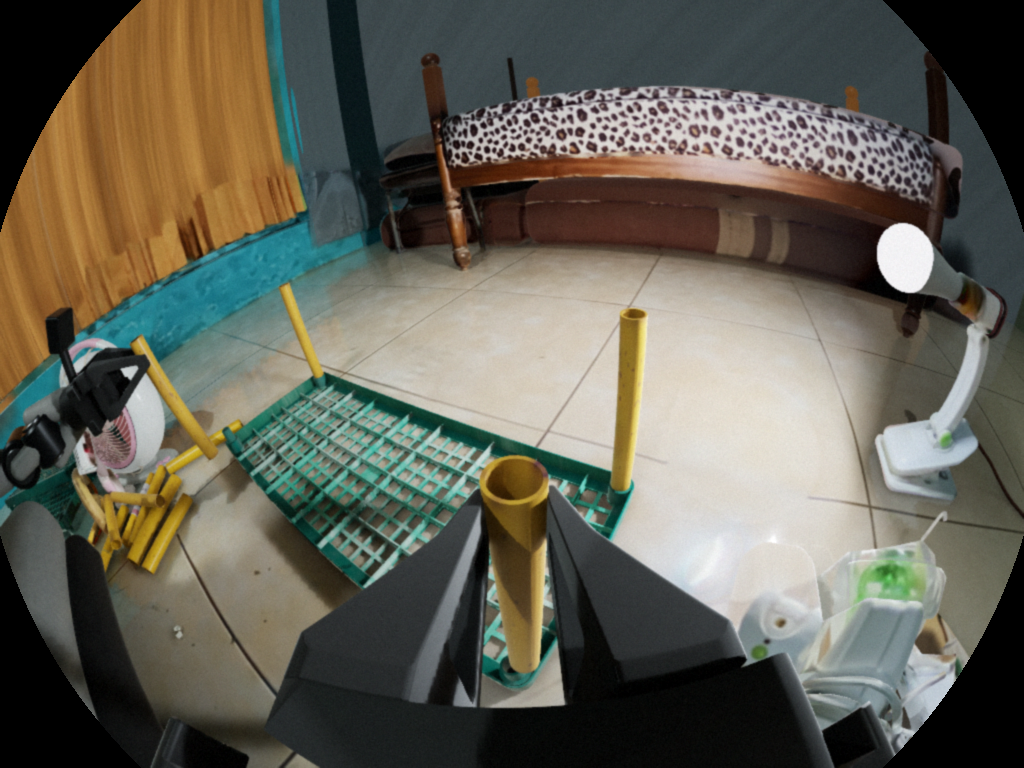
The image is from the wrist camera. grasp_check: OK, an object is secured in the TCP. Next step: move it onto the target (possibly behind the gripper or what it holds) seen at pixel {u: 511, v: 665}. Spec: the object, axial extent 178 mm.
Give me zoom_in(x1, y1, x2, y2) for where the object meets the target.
zoom_in(470, 610, 570, 710)
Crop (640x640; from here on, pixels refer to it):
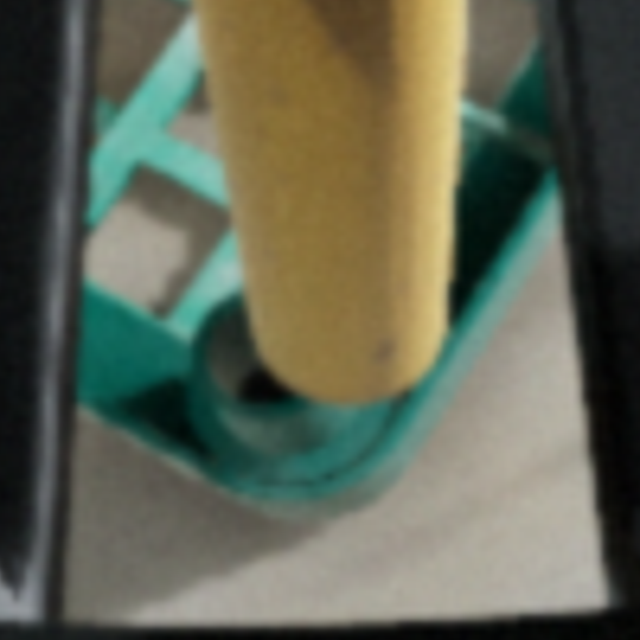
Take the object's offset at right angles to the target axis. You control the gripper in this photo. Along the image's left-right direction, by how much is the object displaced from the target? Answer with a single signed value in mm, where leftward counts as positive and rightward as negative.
-9.2 mm
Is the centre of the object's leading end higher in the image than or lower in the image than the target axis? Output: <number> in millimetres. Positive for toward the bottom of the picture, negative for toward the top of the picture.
-2.3
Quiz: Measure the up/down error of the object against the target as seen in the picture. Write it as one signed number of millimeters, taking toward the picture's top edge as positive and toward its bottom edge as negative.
+2.3 mm
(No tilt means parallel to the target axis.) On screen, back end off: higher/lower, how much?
Higher, 3°
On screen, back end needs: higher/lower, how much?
Lower, 3°
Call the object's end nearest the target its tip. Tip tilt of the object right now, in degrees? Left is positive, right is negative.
+5°
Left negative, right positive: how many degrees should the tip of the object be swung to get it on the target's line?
5°
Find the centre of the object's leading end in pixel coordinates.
(348, 321)
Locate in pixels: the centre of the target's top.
(264, 352)
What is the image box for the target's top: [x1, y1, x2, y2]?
[189, 286, 339, 420]
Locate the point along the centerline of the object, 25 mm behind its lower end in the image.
(344, 253)
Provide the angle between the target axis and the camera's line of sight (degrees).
14
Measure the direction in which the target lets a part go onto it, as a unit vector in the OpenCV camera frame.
[0.12, 0.82, 0.56]
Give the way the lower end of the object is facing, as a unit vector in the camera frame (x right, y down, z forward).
[0.04, 0.86, 0.51]
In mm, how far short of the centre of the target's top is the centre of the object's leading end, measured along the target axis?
Unclear from nearly end-on: about 0 to 15 mm. A look from the side would help.
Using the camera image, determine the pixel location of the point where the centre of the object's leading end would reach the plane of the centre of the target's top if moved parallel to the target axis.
(352, 329)
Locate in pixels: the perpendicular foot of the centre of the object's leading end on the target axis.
(259, 344)
